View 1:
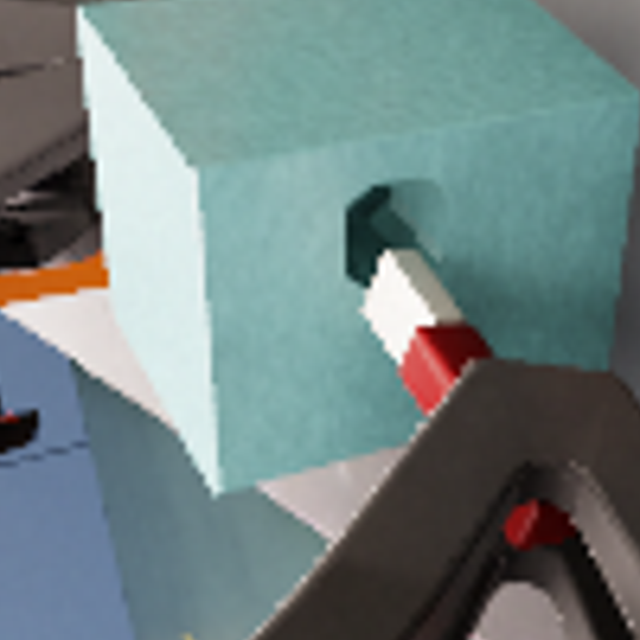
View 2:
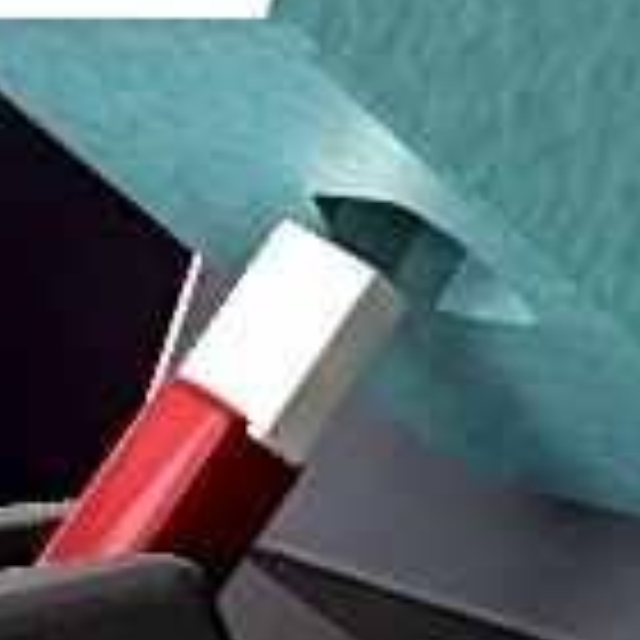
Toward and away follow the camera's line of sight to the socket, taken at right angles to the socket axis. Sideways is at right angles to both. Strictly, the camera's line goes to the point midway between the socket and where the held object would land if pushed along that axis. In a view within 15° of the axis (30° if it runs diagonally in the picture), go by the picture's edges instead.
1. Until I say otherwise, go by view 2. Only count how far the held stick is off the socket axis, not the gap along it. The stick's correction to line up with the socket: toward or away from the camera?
Toward
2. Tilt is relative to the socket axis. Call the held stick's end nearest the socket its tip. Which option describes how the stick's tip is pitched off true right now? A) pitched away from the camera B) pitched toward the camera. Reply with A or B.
B
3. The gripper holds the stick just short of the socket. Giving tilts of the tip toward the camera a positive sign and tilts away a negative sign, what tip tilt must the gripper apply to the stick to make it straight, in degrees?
-10°
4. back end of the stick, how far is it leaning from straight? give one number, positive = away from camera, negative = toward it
+10°
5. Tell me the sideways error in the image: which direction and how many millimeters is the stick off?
Left, 3.2 mm
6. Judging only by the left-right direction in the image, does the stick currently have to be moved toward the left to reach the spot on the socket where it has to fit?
No
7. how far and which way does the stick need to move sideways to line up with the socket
3.2 mm right
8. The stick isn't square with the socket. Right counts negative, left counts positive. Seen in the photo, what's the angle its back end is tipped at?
3°
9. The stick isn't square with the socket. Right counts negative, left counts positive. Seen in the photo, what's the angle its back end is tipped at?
3°
